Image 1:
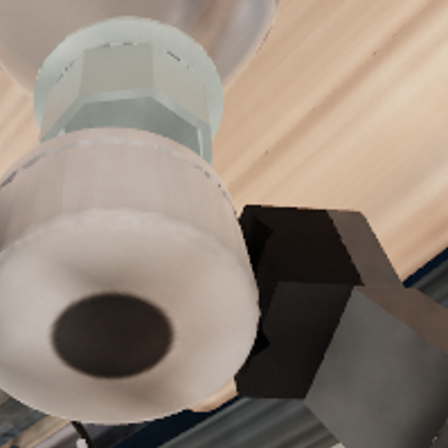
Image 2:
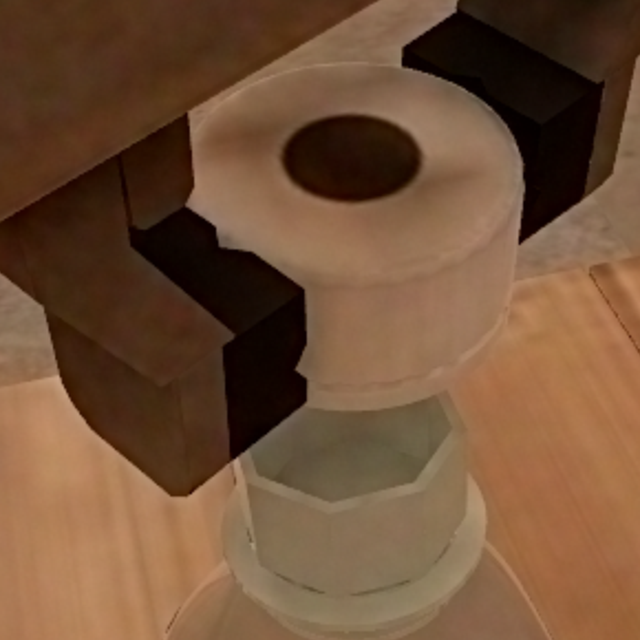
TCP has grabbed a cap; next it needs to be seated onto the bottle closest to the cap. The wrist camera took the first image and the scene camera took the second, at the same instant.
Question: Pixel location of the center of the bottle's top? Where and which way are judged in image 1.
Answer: (127, 164)
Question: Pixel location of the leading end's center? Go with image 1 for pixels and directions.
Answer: (110, 238)
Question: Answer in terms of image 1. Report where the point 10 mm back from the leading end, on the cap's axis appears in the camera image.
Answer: (111, 291)
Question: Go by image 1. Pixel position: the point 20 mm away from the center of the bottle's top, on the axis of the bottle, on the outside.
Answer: (126, 263)
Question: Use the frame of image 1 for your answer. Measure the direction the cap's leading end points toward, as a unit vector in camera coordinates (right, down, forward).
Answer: [-0.05, -0.49, 0.87]
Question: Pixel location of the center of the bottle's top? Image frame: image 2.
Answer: (344, 423)
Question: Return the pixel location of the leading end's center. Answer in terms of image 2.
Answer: (351, 297)
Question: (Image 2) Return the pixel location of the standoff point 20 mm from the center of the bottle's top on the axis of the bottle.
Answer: (331, 276)
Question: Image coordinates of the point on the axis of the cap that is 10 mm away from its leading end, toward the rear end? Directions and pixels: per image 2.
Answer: (351, 220)
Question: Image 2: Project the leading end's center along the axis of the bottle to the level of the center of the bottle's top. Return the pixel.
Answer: (360, 414)
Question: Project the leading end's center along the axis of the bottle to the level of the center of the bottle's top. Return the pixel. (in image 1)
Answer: (113, 160)
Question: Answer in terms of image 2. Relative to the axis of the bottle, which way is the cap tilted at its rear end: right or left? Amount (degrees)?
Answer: Right, 3 degrees
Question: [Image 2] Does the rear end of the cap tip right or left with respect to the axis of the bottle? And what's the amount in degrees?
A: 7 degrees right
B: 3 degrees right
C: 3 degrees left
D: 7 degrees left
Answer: B
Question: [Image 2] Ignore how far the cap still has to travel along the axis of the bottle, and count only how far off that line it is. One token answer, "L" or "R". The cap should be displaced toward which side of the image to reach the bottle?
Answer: L
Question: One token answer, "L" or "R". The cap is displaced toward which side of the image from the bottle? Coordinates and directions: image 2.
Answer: R
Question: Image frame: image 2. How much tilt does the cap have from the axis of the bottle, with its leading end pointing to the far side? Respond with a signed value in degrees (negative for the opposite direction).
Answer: 5
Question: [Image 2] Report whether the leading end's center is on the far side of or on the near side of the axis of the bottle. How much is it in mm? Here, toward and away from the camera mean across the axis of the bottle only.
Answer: Far side, 1 mm
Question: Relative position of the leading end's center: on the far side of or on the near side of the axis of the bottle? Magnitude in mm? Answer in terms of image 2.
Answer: Far side, 1 mm
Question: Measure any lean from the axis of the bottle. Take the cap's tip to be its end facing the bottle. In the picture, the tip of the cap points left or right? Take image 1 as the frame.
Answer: left
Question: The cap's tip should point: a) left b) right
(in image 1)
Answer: b
